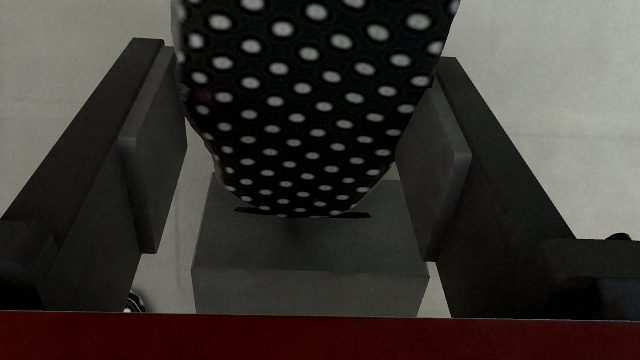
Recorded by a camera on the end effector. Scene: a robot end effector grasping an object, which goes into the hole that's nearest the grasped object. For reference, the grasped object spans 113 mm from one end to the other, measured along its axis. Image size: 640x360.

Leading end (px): (295, 217)
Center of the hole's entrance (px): (303, 213)
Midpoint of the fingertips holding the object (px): (295, 105)
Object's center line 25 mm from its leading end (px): (297, 183)
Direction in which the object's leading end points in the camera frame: [-0.07, 0.46, 0.89]
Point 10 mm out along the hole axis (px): (305, 191)
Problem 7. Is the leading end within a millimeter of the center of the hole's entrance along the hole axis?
Yes
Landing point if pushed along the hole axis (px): (295, 218)
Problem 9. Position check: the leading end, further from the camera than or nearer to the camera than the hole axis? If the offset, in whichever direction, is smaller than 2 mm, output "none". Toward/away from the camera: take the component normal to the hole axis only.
Nearer
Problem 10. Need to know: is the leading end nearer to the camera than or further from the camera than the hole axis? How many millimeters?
2.9 mm nearer
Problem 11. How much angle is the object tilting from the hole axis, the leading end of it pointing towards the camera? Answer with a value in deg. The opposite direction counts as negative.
-22
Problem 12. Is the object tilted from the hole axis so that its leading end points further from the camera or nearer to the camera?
Further
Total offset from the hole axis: 3.9 mm
